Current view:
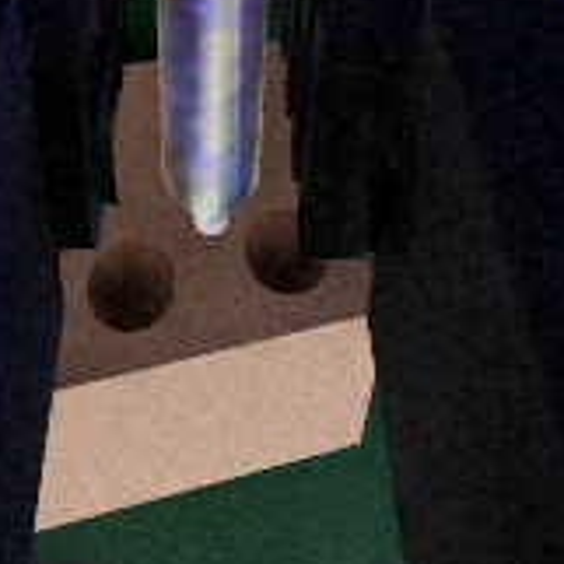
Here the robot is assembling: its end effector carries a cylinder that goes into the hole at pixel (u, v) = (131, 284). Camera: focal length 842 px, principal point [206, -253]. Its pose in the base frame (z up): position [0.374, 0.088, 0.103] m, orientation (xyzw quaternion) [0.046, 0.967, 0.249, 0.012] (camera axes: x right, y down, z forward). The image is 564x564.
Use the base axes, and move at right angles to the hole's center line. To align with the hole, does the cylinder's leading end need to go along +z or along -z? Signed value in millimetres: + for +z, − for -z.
-9.4
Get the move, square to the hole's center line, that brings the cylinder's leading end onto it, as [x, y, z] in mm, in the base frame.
[10.8, -1.2, -9.4]
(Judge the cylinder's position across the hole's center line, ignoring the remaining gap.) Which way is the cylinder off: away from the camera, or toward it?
toward
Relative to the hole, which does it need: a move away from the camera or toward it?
away
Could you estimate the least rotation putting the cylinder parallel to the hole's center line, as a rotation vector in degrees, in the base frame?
[1, 0, -1]
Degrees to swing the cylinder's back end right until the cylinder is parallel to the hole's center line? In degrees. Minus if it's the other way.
+1
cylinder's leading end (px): [210, 224]
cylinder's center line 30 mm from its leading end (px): [211, 48]
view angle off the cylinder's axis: 31°
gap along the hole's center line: 29.8 mm
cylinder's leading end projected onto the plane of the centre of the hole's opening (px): [206, 357]
